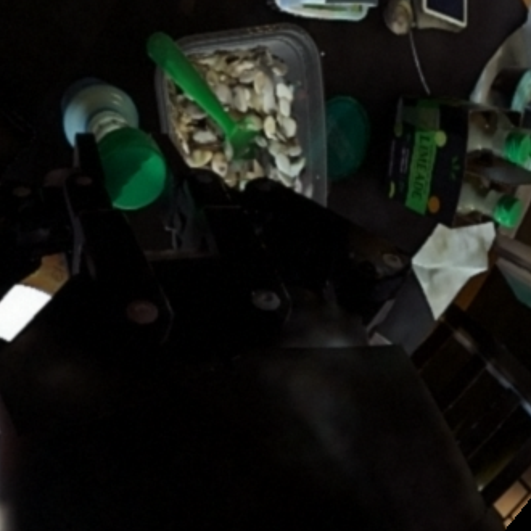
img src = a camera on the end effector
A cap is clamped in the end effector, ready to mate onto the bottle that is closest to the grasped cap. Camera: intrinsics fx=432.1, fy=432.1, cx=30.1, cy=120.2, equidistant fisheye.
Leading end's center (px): (124, 158)
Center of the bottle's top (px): (115, 143)
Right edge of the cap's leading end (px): (156, 157)
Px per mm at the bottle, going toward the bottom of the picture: 2.0
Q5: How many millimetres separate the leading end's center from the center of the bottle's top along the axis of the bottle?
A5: Can't tell exactly when looking along the axis: probably 39 to 61 mm. A side view would settle it.
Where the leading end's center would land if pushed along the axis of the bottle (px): (109, 136)
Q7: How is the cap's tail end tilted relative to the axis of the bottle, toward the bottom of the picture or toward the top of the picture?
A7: Down
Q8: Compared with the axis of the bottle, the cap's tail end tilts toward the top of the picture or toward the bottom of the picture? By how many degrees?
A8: Down, 9°
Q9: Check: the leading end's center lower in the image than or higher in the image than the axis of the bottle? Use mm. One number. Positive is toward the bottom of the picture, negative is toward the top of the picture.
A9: -3.7
